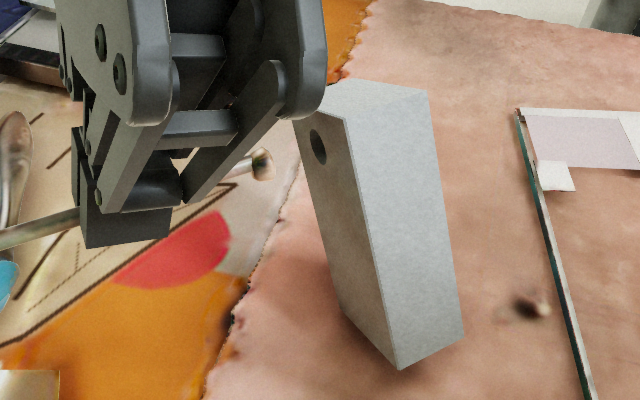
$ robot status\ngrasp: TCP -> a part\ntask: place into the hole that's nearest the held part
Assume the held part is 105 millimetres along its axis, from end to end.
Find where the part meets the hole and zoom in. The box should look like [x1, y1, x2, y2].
[190, 60, 370, 240]
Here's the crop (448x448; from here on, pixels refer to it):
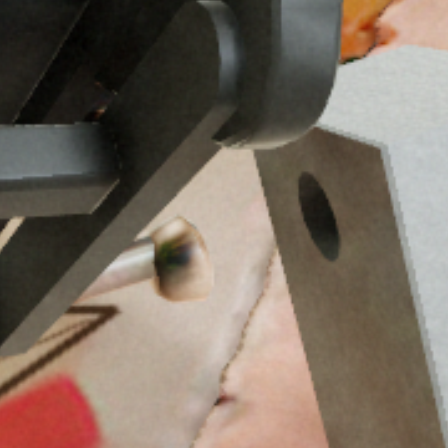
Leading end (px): (201, 254)
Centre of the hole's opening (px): (318, 217)
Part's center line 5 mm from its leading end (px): (155, 268)
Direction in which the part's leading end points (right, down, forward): [0.90, -0.31, 0.32]
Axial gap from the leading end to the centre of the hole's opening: 16 mm
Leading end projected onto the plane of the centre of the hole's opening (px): (341, 204)
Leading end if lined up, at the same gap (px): (185, 264)
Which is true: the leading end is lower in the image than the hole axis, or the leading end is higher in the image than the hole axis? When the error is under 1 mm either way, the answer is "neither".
neither
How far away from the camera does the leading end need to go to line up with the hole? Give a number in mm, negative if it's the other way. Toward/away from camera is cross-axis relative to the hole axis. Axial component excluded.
9
